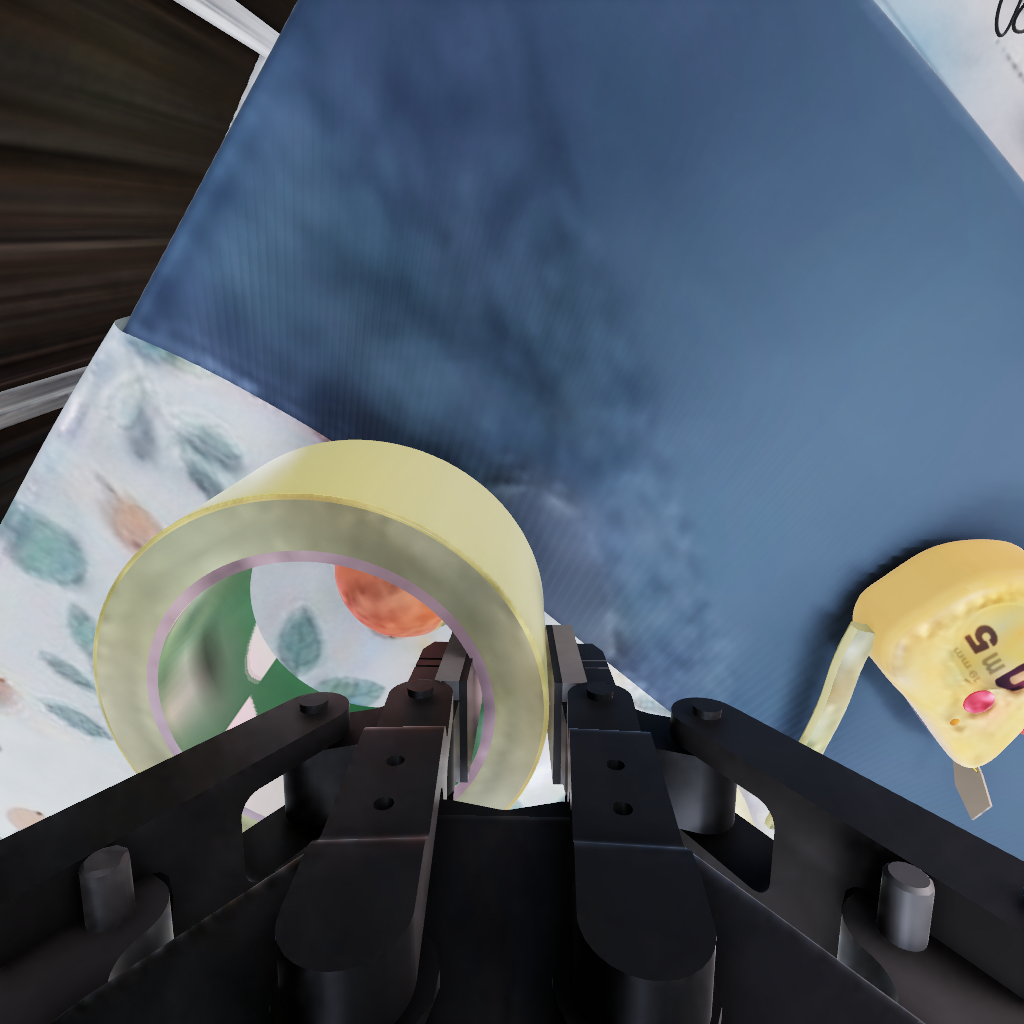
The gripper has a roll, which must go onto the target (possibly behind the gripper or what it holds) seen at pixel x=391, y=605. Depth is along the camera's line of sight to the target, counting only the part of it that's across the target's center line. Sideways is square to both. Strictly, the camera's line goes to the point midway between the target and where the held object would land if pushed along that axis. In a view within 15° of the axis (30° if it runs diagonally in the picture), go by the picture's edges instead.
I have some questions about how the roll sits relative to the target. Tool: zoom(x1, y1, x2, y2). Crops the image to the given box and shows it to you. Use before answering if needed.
zoom(130, 350, 620, 840)
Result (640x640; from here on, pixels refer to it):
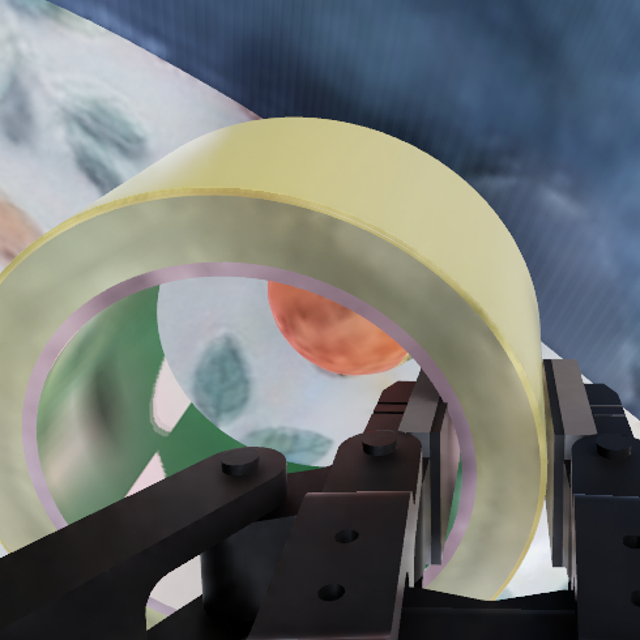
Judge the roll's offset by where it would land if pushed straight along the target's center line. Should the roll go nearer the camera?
No
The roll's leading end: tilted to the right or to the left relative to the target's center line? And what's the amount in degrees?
2° right
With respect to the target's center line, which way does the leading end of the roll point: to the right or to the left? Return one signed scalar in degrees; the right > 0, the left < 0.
2
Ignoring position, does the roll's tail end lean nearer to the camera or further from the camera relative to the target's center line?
nearer
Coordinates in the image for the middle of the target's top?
(342, 333)
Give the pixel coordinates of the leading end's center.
(316, 335)
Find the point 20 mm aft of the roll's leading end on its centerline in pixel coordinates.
(293, 383)
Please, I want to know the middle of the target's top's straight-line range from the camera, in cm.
19.2 cm
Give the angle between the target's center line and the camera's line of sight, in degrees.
37
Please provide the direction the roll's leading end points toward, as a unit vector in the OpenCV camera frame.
[0.02, -0.34, 0.94]
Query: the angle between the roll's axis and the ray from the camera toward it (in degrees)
33
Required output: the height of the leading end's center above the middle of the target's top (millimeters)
6.5
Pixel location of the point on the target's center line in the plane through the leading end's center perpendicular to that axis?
(336, 349)
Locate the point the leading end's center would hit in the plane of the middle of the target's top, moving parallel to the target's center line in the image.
(323, 319)
